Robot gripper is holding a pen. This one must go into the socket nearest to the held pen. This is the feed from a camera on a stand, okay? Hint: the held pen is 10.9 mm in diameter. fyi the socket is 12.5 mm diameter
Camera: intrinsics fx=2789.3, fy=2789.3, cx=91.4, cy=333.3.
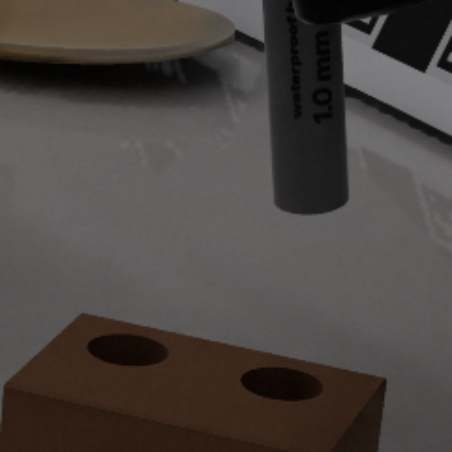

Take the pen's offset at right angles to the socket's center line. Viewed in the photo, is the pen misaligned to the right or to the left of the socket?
Right
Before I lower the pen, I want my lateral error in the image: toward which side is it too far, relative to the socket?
The right.
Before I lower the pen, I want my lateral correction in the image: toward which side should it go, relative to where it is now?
The left.
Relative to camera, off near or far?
Near
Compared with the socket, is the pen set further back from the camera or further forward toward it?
Further forward
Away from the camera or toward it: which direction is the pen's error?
Toward the camera.
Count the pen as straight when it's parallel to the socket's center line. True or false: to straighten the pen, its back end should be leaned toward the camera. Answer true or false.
false
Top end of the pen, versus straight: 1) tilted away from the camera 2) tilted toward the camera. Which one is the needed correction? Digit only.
1
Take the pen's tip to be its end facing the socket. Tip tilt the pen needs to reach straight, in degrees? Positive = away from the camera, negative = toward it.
-7°
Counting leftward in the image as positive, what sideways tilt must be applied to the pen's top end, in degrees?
-9°
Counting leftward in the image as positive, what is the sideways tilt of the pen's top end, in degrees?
9°
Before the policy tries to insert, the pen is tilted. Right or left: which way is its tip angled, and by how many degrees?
Right, 9 degrees
